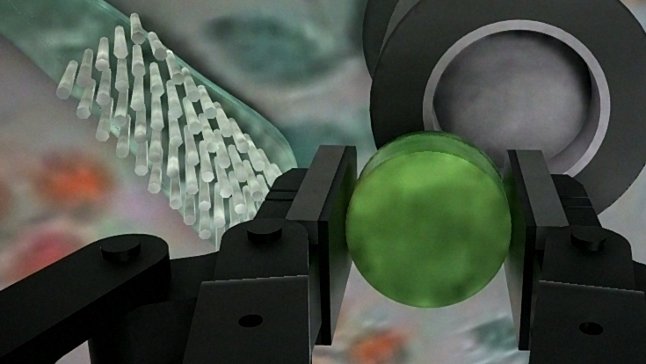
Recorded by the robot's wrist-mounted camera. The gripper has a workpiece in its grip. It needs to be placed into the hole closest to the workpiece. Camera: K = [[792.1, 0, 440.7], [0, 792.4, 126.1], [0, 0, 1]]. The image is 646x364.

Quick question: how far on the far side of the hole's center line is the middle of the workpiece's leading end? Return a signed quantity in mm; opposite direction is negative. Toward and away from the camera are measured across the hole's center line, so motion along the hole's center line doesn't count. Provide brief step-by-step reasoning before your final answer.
Leading end at [430, 205], hole at [516, 111]
Gap along the axis ≈ 3.8 mm
Pushed straight in, it lands at [430, 197]
Its miss has a component of 78.6 px away from the camera
Scale that way ≈ 4.66 px/mm
Offset = 78.6 / 4.66 = 16.9 mm
Final answer: +16.9
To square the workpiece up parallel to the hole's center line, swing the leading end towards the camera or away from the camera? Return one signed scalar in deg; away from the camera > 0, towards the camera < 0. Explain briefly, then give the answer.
If it were straight, the workpiece would be seen about 26° from end-on
It's seen about 16° from end-on
Its tail end leans 26 - 16 = 10° towards the camera, so its leading end points away from the camera
Final answer: -10
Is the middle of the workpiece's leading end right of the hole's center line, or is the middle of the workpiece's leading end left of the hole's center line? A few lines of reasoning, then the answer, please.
Leading end at [430, 205], hole at [516, 111]
Gap along the axis ≈ 3.8 mm
Pushed straight in, it lands at [430, 197]
Its miss has a component of 91.8 px left
Scale that way ≈ 5.04 px/mm
Offset = 91.8 / 5.04 = 18.2 mm
Final answer: Left
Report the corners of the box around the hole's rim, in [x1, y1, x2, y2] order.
[432, 29, 600, 188]
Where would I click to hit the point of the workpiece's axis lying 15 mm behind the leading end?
[428, 228]
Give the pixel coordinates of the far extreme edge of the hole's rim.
[520, 188]
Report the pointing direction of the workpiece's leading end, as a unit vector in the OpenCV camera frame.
[0.01, -0.18, 0.98]
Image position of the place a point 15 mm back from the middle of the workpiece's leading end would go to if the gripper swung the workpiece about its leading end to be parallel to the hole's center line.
[428, 242]
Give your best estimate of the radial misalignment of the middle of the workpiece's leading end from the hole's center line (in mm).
24.8 mm
